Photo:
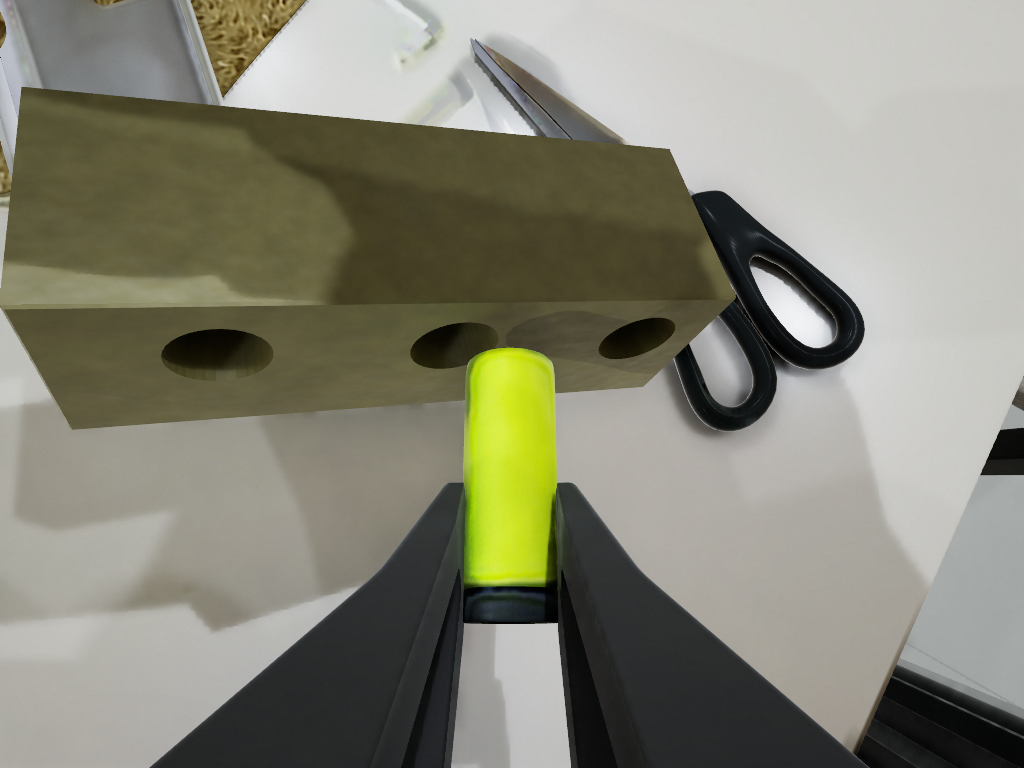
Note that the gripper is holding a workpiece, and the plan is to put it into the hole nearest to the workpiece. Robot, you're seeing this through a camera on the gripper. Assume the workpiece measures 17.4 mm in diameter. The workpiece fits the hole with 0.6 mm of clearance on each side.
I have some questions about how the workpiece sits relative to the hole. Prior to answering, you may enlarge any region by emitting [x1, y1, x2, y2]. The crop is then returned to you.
[270, 110, 860, 700]
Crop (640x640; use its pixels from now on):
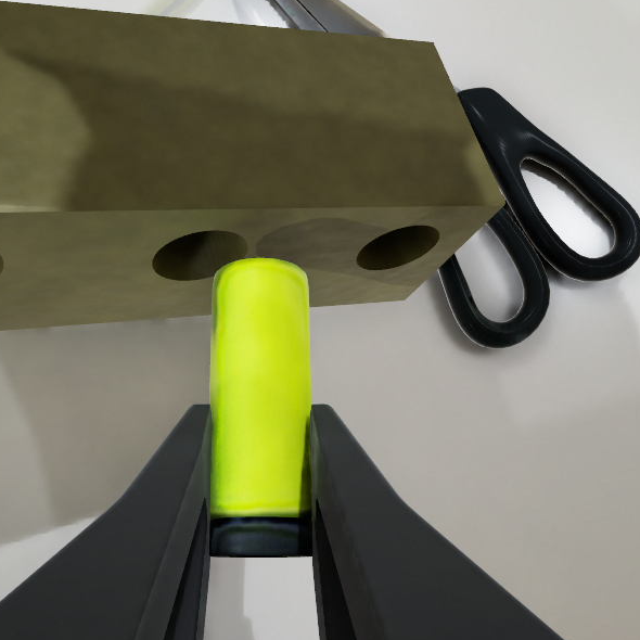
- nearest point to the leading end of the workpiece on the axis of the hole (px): (209, 296)
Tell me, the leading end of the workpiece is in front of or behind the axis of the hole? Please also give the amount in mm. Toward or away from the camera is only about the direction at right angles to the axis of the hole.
4 mm in front
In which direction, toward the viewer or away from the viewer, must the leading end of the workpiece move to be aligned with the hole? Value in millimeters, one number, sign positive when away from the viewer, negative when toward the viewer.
+4
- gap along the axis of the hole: 9 mm
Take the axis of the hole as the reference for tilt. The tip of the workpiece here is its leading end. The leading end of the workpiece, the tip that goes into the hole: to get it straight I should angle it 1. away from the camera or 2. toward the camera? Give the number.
1
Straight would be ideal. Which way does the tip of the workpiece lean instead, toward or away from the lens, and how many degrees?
Toward the lens, 3°
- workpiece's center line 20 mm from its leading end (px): (260, 381)
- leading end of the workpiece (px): (260, 274)
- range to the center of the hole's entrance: 13.7 cm
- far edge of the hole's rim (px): (207, 277)
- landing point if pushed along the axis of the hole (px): (249, 234)
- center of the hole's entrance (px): (200, 256)
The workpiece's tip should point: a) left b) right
a
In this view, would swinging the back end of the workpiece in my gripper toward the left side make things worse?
Yes
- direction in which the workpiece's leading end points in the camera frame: [0.00, -0.93, 0.36]
